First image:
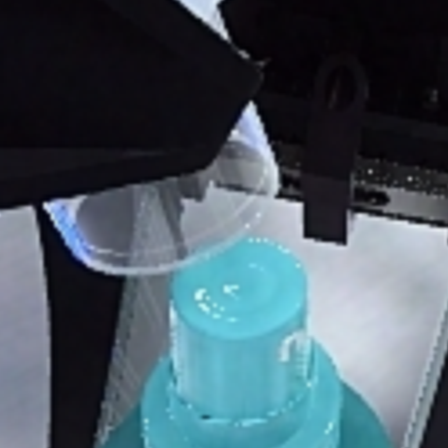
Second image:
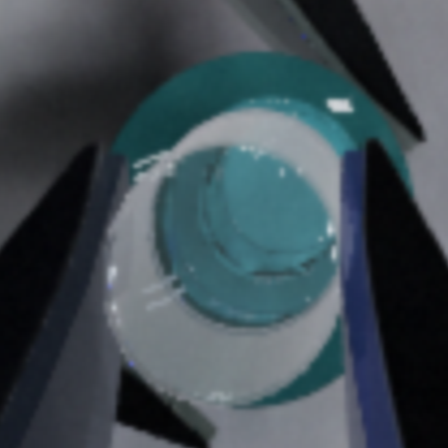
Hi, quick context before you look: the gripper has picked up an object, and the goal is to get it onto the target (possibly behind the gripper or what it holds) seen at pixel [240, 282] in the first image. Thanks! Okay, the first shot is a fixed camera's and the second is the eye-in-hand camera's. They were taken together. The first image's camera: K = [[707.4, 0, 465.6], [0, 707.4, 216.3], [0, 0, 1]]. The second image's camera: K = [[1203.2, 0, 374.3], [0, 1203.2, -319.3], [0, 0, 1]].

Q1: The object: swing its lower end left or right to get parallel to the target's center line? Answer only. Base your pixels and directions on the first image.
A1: Left
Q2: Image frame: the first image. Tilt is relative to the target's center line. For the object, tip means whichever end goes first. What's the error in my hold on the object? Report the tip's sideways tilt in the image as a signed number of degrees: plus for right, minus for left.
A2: 14°
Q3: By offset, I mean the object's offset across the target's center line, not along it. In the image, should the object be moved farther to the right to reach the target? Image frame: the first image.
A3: Yes
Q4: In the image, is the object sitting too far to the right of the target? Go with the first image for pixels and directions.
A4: No
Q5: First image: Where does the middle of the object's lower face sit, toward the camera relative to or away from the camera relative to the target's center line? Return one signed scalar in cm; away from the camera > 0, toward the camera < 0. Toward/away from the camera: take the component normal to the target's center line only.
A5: 0.29
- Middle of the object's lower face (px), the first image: x=175, y=198
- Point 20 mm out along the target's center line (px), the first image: x=232, y=137
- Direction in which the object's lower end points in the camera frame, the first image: [0.08, 0.72, 0.69]
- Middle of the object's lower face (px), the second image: x=251, y=219
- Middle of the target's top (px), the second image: x=288, y=181
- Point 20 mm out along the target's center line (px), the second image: x=306, y=160
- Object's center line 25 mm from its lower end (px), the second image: x=222, y=271
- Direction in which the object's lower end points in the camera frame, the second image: [-0.01, 0.27, 0.96]
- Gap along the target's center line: 1.04 cm
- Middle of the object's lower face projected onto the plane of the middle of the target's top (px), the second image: x=246, y=226
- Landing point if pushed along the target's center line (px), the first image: x=184, y=267
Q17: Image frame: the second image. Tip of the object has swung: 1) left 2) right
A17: 2
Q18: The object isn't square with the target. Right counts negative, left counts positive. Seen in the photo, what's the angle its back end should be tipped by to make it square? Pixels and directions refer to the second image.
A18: -8°
